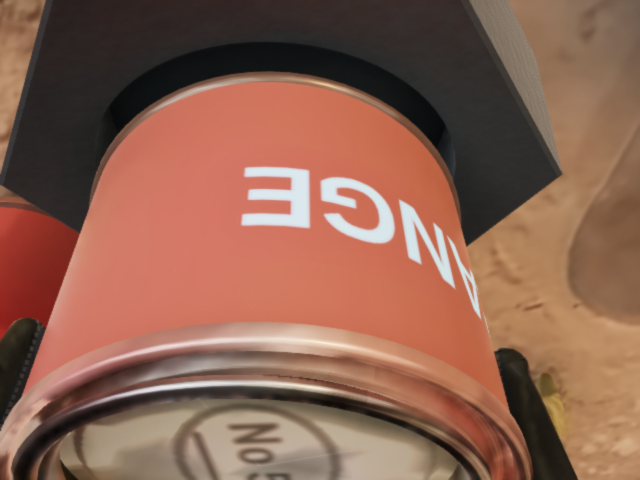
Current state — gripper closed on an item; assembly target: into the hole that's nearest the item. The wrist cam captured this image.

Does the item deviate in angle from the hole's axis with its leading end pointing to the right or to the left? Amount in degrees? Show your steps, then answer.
Leading end at [277, 236]
50 mm back along its center line: [264, 434]
If it were straight, that would be at [267, 467]
The difference has a component of 3.9 px to the left
At about 5.77 px/mm, that's 3.9 / 5.77 = 0.7 mm
Its tail end leans asin(0.7 / 50) = 1° that way, so its leading end points to the right
Answer: right, 1°
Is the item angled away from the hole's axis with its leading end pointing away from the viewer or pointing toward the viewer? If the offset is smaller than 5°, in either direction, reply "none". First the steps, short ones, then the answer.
If it were straight, the item would be seen about 57° from end-on
It's seen about 41° from end-on
Its tail end leans 57 - 41 = 16° toward the viewer, so its leading end points away from the viewer
Answer: away
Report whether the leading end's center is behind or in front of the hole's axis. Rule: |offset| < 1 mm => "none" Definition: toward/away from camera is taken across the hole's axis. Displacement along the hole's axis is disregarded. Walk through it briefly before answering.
Leading end at [277, 236], hole at [277, 180]
Gap along the axis ≈ 19.7 mm
Pushed straight in, it lands at [280, 166]
Its miss has a component of 14.6 px toward the viewer
Scale that way ≈ 2.62 px/mm
Offset = 14.6 / 2.62 = 5.6 mm
Answer: in front
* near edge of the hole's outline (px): [282, 42]
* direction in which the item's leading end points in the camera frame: [0.00, -0.66, 0.75]
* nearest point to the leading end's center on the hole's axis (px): [273, 250]
